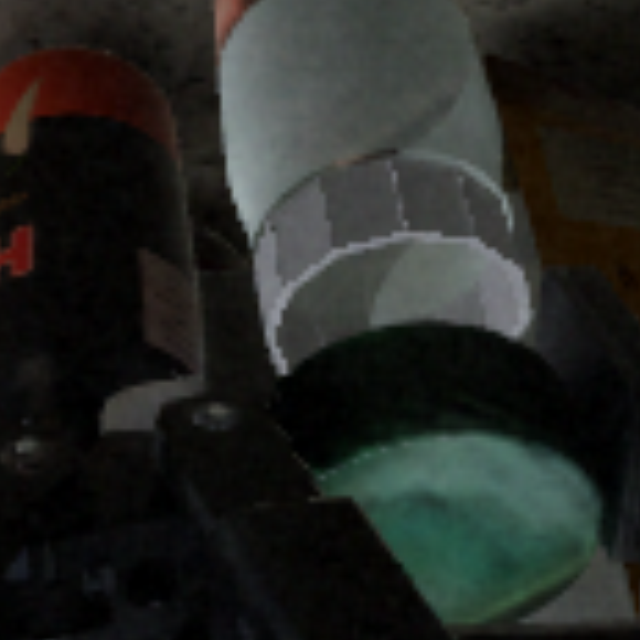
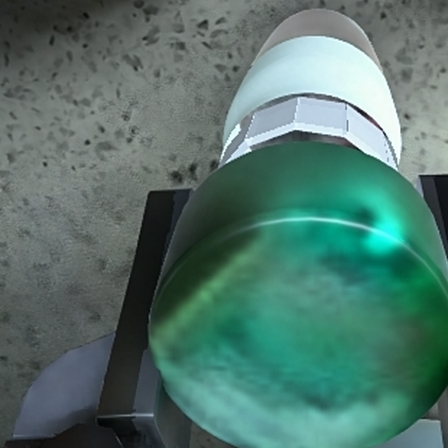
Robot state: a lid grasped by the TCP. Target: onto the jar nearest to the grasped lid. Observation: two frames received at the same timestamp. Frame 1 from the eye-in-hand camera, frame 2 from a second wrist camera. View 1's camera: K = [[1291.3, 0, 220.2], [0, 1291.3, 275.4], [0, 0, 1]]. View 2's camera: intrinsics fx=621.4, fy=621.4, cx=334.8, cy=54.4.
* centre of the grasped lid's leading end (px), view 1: (408, 439)
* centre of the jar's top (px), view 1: (398, 325)
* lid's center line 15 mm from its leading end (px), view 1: (429, 534)
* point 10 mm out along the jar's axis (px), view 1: (411, 383)
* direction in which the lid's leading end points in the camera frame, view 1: [-0.05, -0.65, 0.76]
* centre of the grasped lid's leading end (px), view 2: (308, 260)
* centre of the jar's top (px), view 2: (306, 216)
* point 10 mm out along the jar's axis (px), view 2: (303, 246)
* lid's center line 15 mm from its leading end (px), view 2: (306, 335)
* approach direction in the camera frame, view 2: [0.00, -0.25, 0.97]
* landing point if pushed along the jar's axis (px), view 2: (312, 205)
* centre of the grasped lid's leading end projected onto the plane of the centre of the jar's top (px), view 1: (387, 335)

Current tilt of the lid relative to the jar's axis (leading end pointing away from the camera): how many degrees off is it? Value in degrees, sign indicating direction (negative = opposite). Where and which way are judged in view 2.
-6.2

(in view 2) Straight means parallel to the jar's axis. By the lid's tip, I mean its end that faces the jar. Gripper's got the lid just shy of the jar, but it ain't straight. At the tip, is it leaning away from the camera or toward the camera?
Toward

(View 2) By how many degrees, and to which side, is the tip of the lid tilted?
2.1° to the left

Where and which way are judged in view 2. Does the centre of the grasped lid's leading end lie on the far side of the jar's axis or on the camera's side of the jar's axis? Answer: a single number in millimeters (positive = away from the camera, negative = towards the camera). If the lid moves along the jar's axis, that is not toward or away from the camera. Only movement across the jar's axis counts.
-2.2

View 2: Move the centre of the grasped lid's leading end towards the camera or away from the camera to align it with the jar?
away

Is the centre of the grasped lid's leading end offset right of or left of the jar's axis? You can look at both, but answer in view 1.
left

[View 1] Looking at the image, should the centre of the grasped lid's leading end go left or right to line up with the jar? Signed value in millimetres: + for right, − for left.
1.7
